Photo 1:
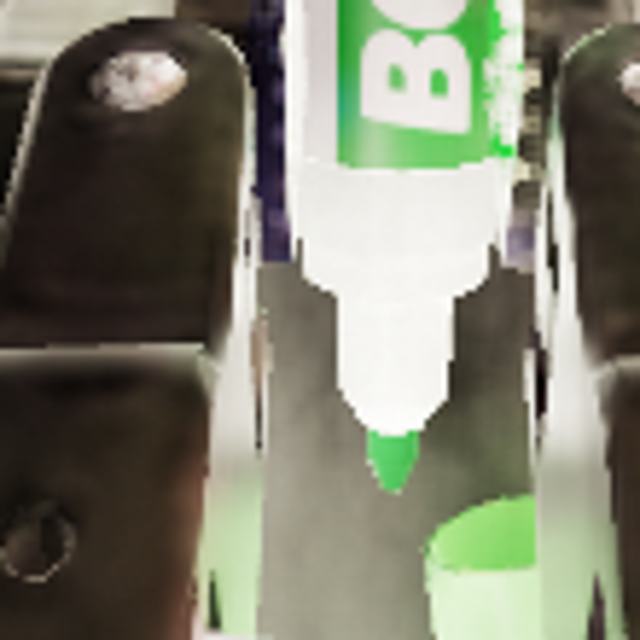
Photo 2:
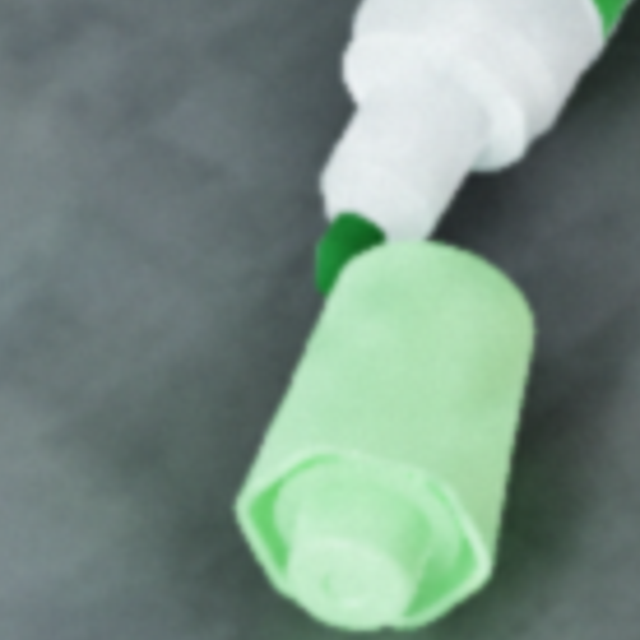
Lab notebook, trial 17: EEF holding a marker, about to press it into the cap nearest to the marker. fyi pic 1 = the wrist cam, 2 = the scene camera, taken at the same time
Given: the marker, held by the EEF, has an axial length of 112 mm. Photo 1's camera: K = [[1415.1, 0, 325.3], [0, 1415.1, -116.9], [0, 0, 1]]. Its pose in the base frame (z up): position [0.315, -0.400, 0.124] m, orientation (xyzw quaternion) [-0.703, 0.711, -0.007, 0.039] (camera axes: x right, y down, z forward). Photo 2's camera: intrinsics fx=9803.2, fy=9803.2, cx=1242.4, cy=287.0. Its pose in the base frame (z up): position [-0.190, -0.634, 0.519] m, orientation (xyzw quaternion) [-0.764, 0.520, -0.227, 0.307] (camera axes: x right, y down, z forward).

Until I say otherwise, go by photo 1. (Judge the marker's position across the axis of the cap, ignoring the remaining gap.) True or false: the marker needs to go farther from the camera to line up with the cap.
False
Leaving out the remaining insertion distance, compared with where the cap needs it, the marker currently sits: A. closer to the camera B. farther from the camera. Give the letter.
B
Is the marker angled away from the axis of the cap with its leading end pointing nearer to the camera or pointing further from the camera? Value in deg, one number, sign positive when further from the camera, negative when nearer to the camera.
9
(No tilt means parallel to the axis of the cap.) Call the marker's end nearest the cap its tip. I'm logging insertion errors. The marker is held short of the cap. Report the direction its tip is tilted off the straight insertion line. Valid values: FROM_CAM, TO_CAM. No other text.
FROM_CAM
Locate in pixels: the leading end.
(392, 487)
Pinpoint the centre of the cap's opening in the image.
(513, 532)
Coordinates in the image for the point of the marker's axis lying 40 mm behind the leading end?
(396, 25)
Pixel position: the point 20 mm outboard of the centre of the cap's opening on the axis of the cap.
(460, 291)
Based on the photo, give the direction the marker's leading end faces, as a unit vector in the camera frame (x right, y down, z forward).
[0.00, 1.00, 0.08]
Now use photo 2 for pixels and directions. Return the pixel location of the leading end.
(326, 290)
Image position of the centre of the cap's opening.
(433, 314)
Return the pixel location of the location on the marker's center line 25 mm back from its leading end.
(467, 46)
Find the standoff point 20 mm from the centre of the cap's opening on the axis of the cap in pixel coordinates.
(492, 128)
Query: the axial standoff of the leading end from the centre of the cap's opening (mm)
4.2 mm
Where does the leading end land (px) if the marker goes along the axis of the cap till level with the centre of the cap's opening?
(313, 330)
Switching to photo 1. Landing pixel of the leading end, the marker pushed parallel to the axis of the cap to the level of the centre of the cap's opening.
(403, 537)
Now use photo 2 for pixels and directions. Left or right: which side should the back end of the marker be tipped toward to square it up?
Left
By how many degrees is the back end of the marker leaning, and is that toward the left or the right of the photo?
10°, toward the right.
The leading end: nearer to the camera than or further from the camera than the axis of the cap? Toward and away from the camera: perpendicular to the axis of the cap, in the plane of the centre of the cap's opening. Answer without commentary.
Further
